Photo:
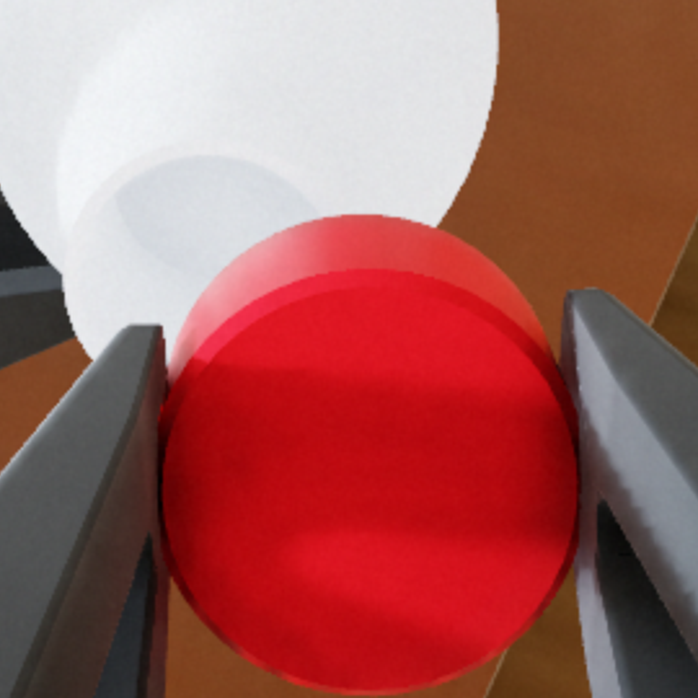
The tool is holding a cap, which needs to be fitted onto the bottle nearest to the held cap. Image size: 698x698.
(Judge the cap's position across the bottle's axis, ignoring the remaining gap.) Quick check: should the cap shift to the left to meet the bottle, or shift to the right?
It should shift to the left.
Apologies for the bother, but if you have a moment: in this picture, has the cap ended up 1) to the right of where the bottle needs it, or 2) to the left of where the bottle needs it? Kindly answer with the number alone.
1
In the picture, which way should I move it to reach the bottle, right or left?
left
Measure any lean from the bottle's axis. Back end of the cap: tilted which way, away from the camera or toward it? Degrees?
Toward the camera, 5.0°
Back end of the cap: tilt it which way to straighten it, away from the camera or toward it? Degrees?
Away from the camera, 5.0°
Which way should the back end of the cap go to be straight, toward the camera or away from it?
Away from the camera, by 5.0°.
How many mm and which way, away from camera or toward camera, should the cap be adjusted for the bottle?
6.6 mm toward the camera.
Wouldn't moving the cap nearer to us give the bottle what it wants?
Yes
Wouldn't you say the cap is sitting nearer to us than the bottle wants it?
No
